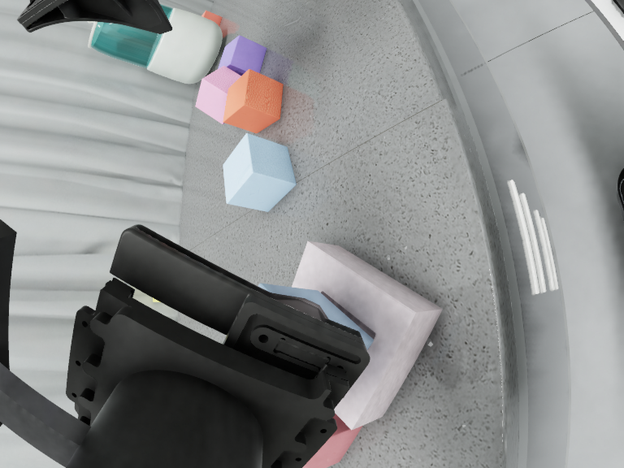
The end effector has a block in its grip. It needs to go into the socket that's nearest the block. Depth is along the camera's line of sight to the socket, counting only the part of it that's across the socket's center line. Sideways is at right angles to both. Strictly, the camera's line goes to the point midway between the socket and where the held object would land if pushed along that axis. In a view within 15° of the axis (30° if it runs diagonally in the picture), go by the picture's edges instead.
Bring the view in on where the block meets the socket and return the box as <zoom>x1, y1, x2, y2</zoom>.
<zoom>250, 250, 430, 430</zoom>
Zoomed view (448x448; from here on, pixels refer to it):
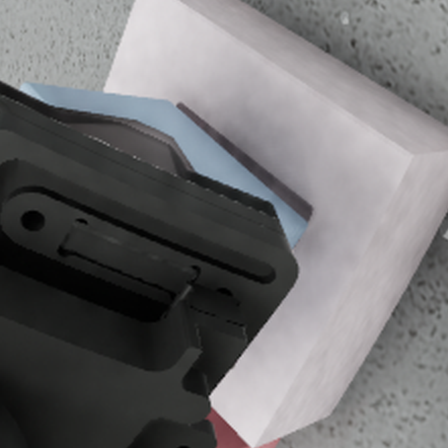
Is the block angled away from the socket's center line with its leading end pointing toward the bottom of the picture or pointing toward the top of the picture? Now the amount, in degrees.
down, 1°
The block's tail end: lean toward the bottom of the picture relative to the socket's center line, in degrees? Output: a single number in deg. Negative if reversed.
-1
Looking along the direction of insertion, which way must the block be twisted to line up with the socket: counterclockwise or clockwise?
counterclockwise
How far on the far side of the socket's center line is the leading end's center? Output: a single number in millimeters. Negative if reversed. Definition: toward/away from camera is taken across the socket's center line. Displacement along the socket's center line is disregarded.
0.0
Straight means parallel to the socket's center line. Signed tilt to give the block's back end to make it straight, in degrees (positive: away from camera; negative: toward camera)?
+11°
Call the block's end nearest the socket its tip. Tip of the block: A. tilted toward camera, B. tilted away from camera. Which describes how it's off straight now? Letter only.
B
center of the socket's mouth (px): [205, 234]
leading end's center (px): [184, 237]
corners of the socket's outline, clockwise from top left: [178, 100], [314, 208], [232, 371], [118, 252]
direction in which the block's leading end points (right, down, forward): [0.63, 0.21, 0.75]
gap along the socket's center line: 7.9 mm
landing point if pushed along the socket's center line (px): [205, 234]
